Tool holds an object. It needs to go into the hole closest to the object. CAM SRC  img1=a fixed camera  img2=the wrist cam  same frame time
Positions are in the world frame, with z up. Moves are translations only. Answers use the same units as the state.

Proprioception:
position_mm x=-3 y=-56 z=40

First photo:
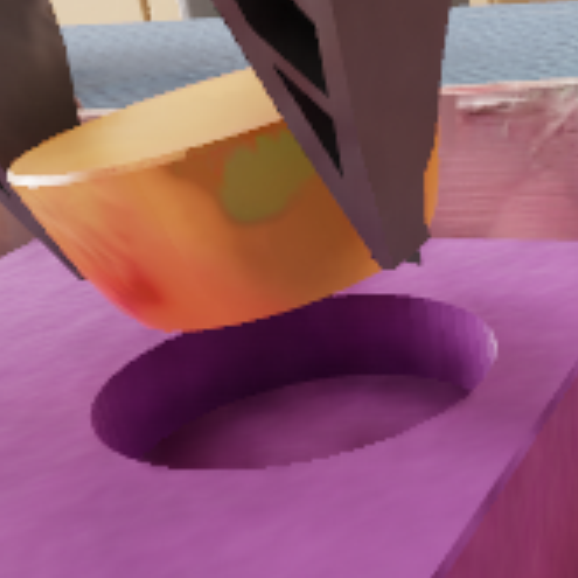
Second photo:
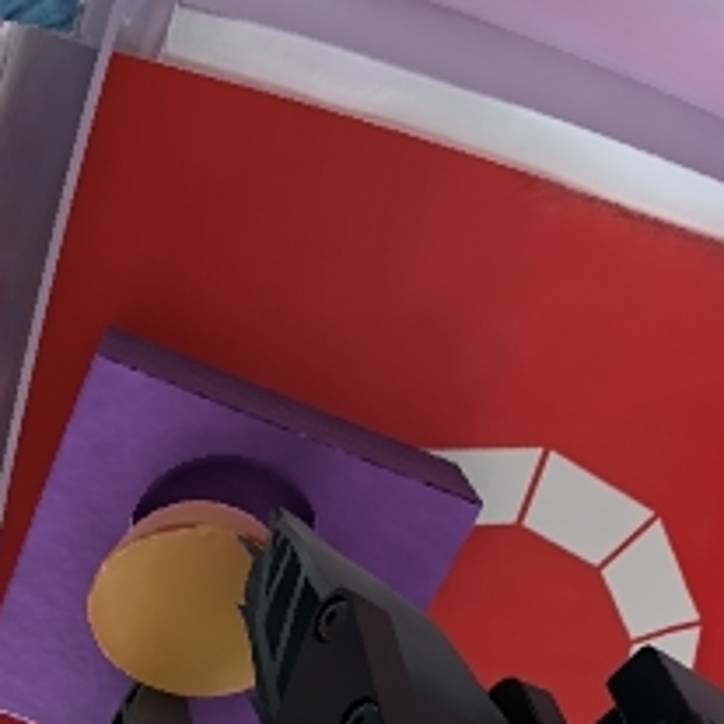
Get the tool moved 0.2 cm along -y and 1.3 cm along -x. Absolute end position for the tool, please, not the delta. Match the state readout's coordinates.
x=-16 y=-58 z=40
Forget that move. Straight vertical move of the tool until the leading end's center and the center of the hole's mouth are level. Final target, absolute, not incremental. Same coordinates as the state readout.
x=-3 y=-56 z=31
